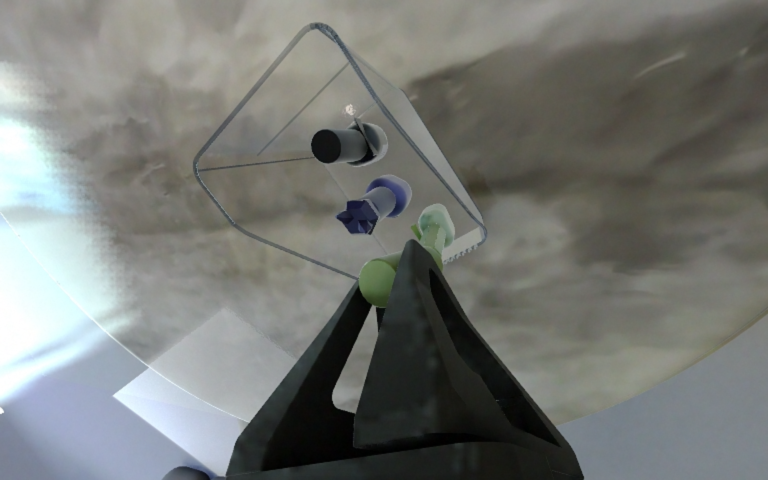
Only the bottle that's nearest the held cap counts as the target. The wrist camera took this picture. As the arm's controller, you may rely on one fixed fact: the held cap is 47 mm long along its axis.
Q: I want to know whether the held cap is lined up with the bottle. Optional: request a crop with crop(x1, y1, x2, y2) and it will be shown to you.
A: crop(300, 220, 480, 400)
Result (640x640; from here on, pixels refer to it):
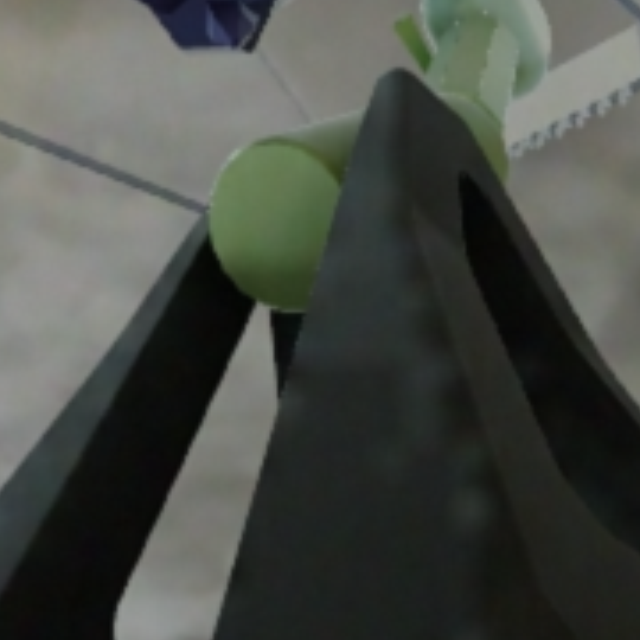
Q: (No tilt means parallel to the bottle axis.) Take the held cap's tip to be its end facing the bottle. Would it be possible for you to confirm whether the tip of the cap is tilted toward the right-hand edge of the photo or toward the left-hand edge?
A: It is tilted toward the right-hand edge.
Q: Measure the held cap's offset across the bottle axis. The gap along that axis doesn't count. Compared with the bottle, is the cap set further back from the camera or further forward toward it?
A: Further forward
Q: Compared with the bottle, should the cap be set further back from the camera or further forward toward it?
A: Further back
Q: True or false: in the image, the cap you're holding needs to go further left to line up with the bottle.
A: False
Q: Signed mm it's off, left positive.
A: 1.0 mm
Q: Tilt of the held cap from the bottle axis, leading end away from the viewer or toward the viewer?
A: away
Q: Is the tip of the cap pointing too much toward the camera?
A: No
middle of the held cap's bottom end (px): [440, 161]
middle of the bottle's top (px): [454, 136]
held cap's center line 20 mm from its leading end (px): [384, 183]
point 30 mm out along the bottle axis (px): [428, 226]
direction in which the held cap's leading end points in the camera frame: [0.48, -0.06, 0.87]
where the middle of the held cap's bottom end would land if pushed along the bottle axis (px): [451, 122]
